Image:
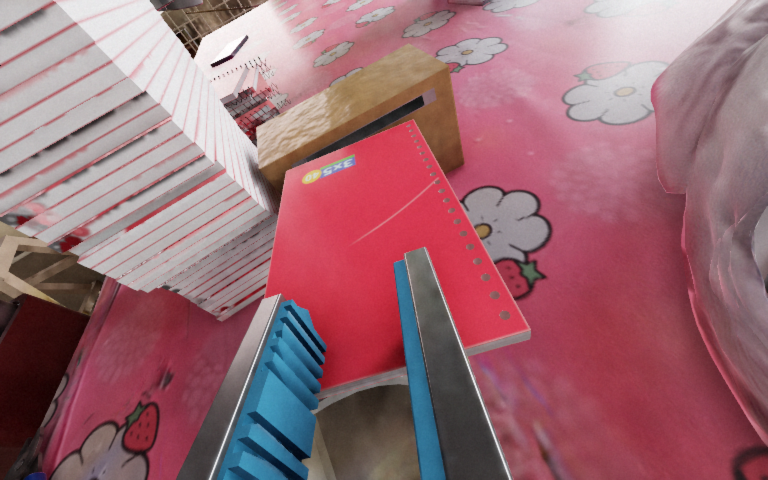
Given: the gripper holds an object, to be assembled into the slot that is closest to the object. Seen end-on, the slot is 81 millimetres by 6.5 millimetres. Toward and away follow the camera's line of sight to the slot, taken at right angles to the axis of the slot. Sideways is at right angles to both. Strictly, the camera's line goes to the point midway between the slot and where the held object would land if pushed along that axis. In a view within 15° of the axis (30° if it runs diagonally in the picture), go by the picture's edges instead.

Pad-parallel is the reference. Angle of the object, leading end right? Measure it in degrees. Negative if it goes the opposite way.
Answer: -1

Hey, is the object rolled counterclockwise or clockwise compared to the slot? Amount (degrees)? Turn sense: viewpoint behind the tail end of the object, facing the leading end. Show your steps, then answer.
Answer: Across its leading end, its midline runs from (288, 174) to (414, 123)
Matched to the slot, that would run from (289, 176) to (414, 121)
So it's rolled about 2° clockwise
Answer: Clockwise, 2°

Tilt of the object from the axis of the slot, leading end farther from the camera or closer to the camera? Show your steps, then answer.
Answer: Leading end at (349, 150)
50 mm back along its center line: (356, 201)
If it were straight, that would be at (375, 199)
The difference has a component of 6.9 px closer to the camera
At about 1.69 px/mm, that's 6.9 / 1.69 = 4.1 mm
Its tail end leans asin(4.1 / 50) = 5° that way, so its leading end points farther from the camera
Answer: Farther

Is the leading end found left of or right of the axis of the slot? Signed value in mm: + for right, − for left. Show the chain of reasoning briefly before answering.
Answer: Leading end at (349, 150), slot at (364, 132)
Gap along the axis ≈ 10.6 mm
Pushed straight in, it lands at (345, 142)
Its miss has a component of 21.1 px left
Scale that way ≈ 1.65 px/mm
Offset = 21.1 / 1.65 = 12.8 mm
Answer: -12.8

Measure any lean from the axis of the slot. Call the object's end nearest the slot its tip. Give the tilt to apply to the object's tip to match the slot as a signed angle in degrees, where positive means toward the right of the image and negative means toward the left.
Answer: -9°

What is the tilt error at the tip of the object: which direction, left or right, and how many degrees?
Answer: Right, 9°
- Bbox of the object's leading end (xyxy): [286, 119, 416, 178]
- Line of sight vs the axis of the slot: 28°
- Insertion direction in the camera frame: [-0.32, -0.67, 0.67]
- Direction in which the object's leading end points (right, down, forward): [-0.15, -0.70, 0.70]
